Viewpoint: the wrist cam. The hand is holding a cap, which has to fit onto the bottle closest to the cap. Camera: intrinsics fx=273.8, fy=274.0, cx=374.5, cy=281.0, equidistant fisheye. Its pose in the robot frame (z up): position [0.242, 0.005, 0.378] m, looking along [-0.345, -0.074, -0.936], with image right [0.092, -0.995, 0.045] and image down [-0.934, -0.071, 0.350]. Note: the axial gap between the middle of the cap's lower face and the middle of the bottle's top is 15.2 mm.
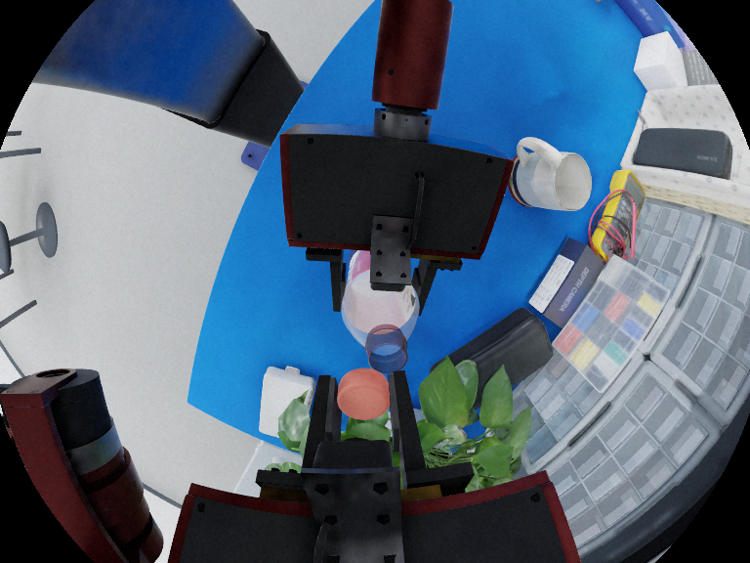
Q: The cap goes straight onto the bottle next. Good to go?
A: Not yet. Shift the cap 16 mm to the right and 8 mm toward the viewer. Then push it straight on.
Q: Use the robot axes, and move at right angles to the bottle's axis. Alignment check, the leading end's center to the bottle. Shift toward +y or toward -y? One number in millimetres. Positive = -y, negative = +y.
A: 15
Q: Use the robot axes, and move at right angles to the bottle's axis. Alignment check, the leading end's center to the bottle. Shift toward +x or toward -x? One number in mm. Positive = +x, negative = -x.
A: 11
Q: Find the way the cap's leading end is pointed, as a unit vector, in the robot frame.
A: [-0.03, -0.01, -1.00]
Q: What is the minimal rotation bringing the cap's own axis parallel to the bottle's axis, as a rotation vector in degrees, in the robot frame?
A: [1, -1, 0]
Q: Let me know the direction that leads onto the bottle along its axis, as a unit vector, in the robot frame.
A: [0.00, 0.00, -1.00]
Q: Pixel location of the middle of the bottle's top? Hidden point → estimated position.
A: (388, 359)
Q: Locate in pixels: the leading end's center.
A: (363, 387)
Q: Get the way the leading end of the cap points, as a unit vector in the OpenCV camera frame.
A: [-0.03, -0.32, 0.95]
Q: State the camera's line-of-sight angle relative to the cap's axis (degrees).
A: 41.0
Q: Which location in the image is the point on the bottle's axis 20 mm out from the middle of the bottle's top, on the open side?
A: (391, 380)
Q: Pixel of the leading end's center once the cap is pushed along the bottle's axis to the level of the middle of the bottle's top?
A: (363, 371)
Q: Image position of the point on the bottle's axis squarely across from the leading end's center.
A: (390, 374)
